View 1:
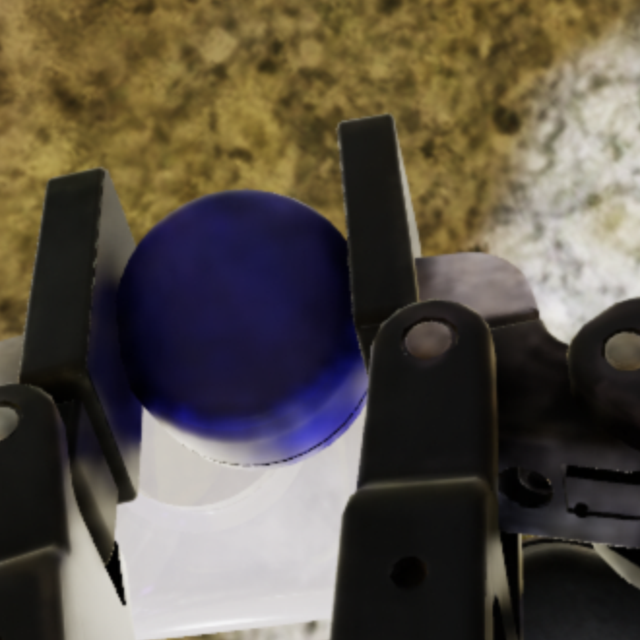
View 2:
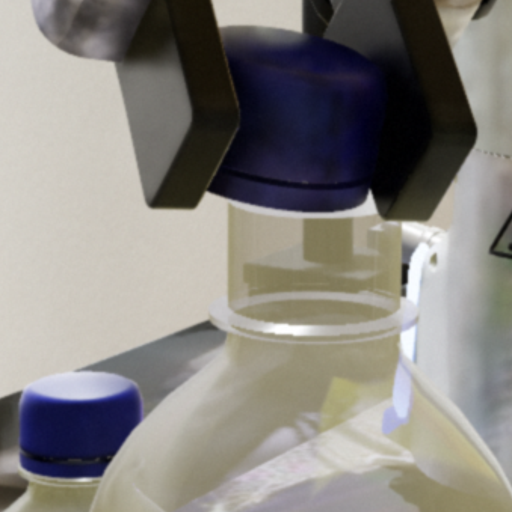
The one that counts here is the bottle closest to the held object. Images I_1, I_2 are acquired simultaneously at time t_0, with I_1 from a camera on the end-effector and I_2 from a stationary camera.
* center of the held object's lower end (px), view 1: (262, 346)
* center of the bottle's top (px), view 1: (192, 401)
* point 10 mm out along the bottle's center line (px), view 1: (187, 394)
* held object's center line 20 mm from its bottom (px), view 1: (231, 305)
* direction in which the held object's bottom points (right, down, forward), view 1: [0.11, 0.40, 0.91]
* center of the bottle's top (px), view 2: (315, 198)
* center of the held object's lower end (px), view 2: (265, 176)
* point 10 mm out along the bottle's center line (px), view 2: (315, 132)
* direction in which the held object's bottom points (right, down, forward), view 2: [-0.19, 0.94, 0.28]
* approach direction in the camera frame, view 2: [0.00, 0.98, 0.21]
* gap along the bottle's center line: 5.0 mm
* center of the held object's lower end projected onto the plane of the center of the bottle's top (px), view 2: (265, 210)
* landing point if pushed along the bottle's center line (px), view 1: (263, 351)

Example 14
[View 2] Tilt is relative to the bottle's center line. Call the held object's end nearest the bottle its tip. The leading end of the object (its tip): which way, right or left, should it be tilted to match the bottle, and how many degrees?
Right, 11°

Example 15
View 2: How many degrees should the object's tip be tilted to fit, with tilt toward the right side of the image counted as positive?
11°

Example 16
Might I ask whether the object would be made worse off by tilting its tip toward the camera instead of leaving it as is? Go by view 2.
No

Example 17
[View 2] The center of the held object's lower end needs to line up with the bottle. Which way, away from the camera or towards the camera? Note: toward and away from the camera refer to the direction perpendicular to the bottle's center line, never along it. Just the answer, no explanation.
away

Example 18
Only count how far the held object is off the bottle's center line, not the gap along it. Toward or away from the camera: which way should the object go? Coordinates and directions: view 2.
Away from the camera

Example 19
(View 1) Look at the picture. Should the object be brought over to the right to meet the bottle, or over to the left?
left

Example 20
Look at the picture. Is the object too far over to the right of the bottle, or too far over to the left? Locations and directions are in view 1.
right
